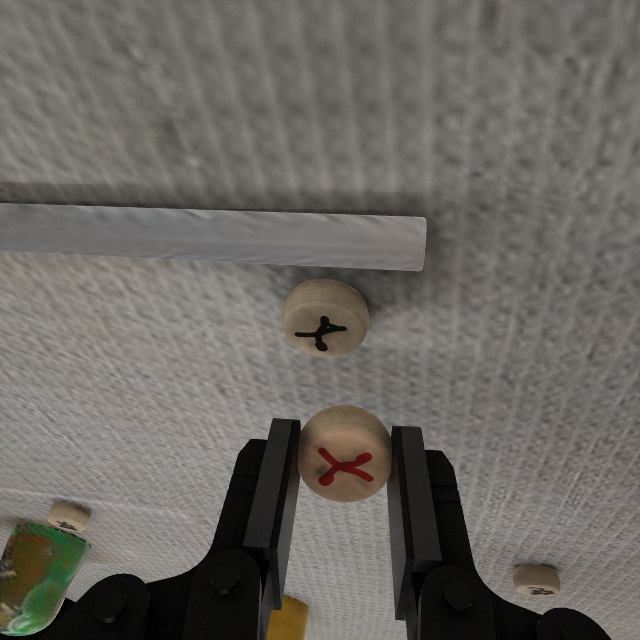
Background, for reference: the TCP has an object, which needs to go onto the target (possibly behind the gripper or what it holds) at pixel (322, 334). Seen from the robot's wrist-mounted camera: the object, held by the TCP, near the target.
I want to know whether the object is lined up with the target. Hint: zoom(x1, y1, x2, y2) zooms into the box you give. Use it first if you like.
zoom(240, 220, 560, 540)
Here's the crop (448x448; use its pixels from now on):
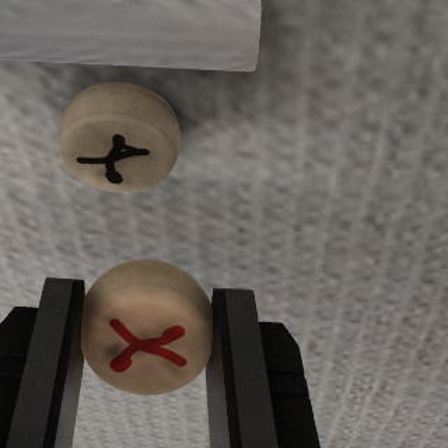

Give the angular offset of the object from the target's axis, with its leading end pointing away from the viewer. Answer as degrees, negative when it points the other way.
27

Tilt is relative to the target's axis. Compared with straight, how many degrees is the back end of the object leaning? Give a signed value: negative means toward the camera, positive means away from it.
-27°

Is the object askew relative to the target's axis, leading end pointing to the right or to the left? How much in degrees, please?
1 degree left

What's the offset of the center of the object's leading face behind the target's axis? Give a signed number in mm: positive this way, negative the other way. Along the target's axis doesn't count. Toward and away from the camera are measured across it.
13.8

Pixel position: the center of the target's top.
(115, 159)

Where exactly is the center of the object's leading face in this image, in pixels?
(147, 309)

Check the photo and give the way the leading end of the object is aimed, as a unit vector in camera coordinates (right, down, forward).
[0.07, -0.36, 0.93]

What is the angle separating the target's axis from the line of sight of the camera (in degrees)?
50

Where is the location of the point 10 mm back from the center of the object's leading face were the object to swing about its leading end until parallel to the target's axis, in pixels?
(141, 358)

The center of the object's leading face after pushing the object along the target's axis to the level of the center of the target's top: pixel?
(158, 207)
